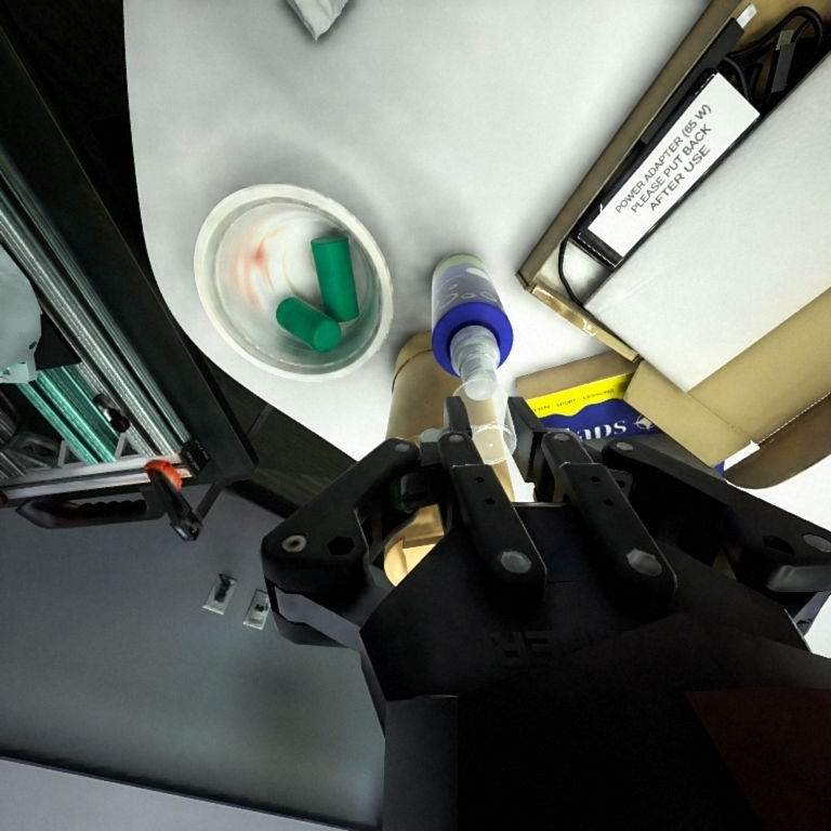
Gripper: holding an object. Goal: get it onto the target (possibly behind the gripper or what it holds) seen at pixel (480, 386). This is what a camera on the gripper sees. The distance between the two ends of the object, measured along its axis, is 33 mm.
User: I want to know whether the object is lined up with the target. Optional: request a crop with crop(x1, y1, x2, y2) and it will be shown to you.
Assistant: crop(420, 360, 550, 490)
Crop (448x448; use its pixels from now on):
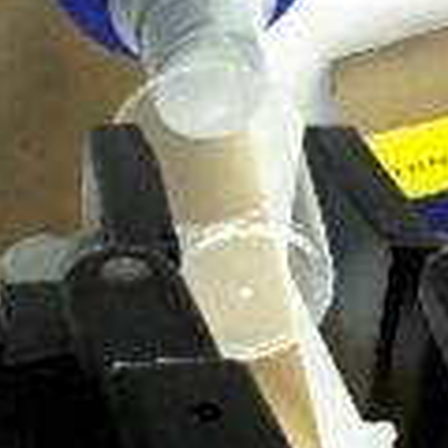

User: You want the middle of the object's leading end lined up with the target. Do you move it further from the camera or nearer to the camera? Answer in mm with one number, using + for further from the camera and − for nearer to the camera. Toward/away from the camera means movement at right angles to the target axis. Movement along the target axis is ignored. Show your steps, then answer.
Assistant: Leading end at (202, 149), target at (210, 89)
Gap along the axis ≈ 14.0 mm
Pushed straight on, it lands at (193, 96)
Its miss has a component of 3.5 px further from the camera
Scale that way ≈ 5.79 px/mm
Offset = 3.5 / 5.79 = 0.6 mm
=> -0.6

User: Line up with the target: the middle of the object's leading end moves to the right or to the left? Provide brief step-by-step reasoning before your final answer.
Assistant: Leading end at (202, 149), target at (210, 89)
Gap along the axis ≈ 14.0 mm
Pushed straight on, it lands at (193, 96)
Its miss has a component of 18.1 px to the left
Scale that way ≈ 6.89 px/mm
Offset = 18.1 / 6.89 = 2.6 mm
=> Right

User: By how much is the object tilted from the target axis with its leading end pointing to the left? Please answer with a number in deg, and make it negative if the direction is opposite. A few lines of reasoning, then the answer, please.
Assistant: Leading end at (202, 149)
30 mm back along its center line: (240, 278)
If it were straight, that would be at (226, 286)
The difference has a component of 15.3 px to the right
At about 8.46 px/mm, that's 15.3 / 8.46 = 1.8 mm
Its rear end leans asin(1.8 / 30) = 3° that way, so its leading end points to the left
=> 3

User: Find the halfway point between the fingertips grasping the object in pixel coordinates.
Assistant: (216, 191)

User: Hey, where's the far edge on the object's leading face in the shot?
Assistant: (217, 228)

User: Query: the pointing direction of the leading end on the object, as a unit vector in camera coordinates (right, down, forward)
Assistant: [-0.01, -0.54, 0.84]
